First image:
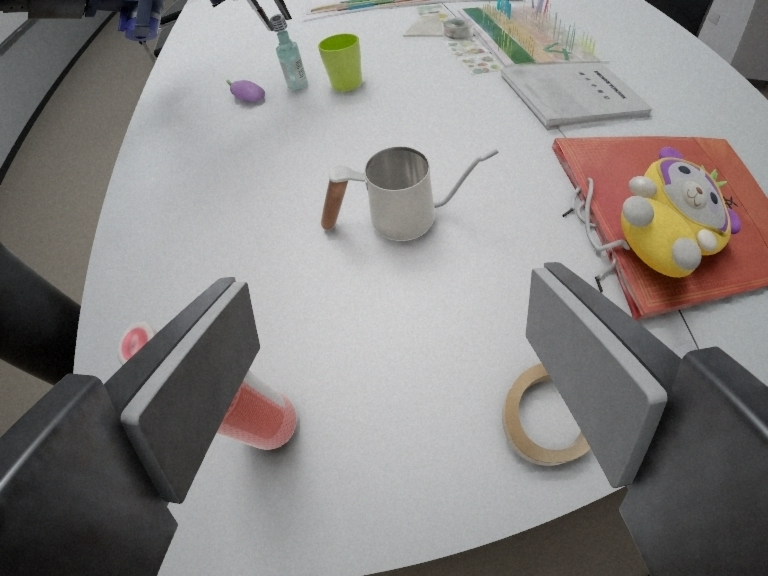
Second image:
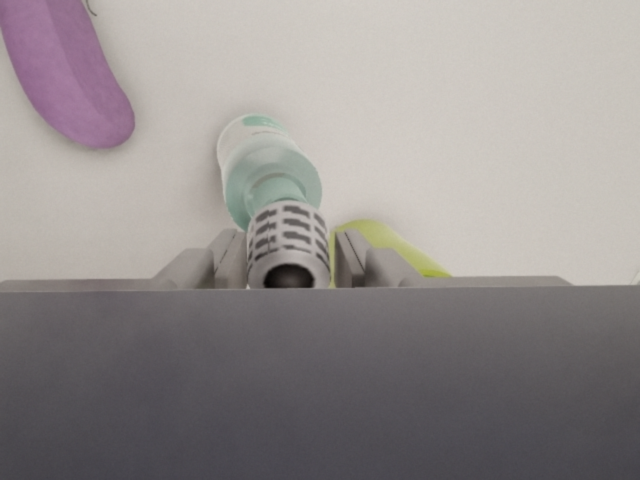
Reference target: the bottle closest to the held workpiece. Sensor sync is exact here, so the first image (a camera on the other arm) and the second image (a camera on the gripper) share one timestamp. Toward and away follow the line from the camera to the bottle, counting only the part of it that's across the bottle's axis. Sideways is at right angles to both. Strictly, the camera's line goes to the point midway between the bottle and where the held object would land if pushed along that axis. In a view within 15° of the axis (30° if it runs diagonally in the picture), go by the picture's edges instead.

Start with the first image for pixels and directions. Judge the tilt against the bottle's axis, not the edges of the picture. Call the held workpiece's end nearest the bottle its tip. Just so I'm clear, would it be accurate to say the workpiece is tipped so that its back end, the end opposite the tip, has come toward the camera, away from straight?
Yes
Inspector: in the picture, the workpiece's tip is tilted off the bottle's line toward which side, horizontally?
Right
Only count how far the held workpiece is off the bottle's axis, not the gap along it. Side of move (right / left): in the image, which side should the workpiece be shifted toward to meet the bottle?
Right
